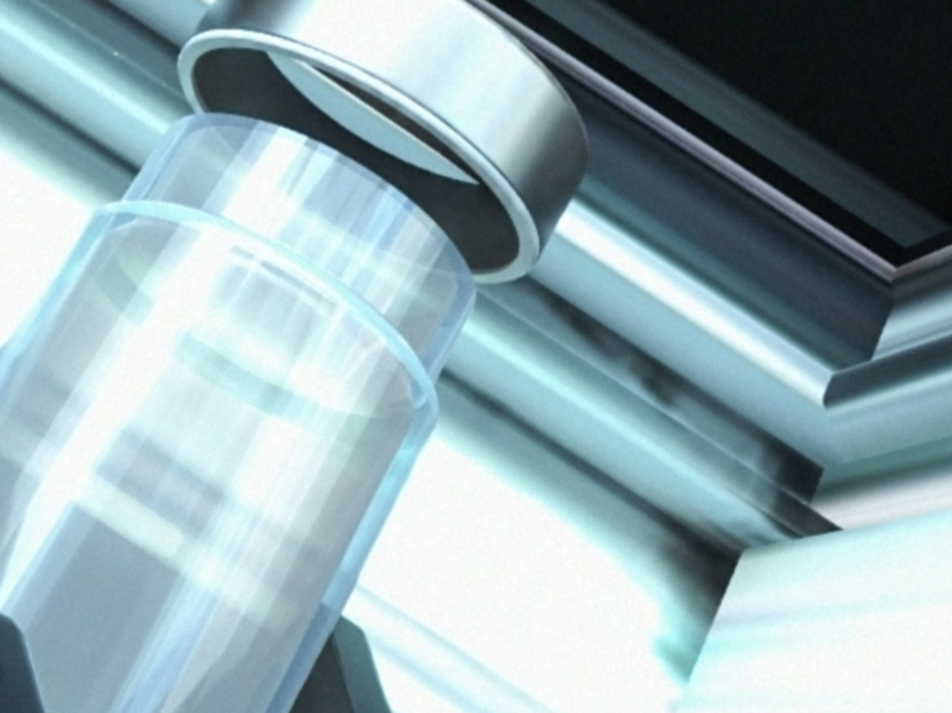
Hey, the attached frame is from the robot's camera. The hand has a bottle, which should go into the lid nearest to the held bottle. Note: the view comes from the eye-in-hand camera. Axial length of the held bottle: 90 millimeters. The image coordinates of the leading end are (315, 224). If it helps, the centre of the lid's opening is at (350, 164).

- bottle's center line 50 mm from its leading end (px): (79, 635)
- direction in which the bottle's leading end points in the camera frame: [0.48, -0.76, 0.44]

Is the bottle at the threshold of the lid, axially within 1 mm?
no
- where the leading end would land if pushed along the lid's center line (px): (342, 178)

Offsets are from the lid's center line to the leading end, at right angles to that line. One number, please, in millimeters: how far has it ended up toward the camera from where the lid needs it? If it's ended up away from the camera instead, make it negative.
-5.1 mm

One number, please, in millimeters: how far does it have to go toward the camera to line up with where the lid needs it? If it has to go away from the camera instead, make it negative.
+5.1 mm

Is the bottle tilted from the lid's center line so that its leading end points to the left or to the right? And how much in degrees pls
left, 1°

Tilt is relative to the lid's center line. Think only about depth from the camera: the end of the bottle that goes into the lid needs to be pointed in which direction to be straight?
Toward the camera

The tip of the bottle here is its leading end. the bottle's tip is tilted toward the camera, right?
no
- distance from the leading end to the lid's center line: 0.0051 m
